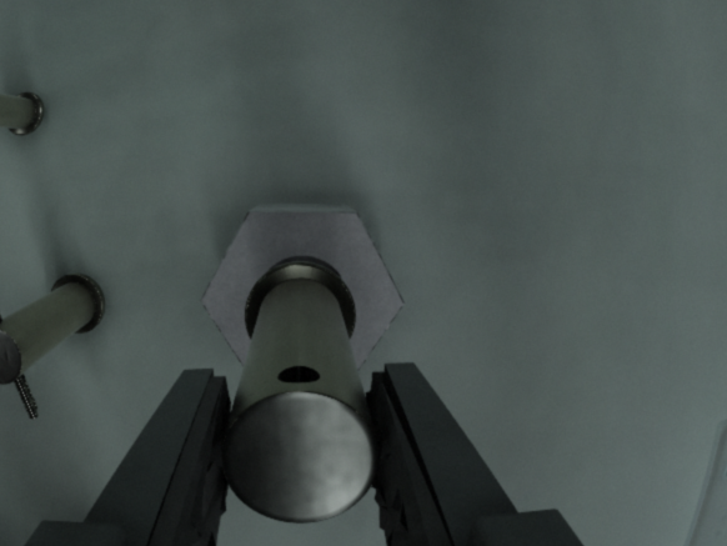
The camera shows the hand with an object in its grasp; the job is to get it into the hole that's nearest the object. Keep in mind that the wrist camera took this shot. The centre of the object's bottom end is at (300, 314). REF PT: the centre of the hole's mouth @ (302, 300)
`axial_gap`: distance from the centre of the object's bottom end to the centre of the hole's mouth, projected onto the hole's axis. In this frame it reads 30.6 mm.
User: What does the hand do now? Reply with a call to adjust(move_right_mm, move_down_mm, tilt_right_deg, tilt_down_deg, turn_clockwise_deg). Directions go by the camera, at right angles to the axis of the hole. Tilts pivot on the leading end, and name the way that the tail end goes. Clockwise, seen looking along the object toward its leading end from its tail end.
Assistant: adjust(0.3, 4.3, -1, 0, 0)
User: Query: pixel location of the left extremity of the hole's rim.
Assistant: (256, 300)
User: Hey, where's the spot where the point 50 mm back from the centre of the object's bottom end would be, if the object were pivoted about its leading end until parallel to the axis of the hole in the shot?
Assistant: (296, 406)
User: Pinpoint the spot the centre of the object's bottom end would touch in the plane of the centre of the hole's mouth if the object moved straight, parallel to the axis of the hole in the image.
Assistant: (301, 287)
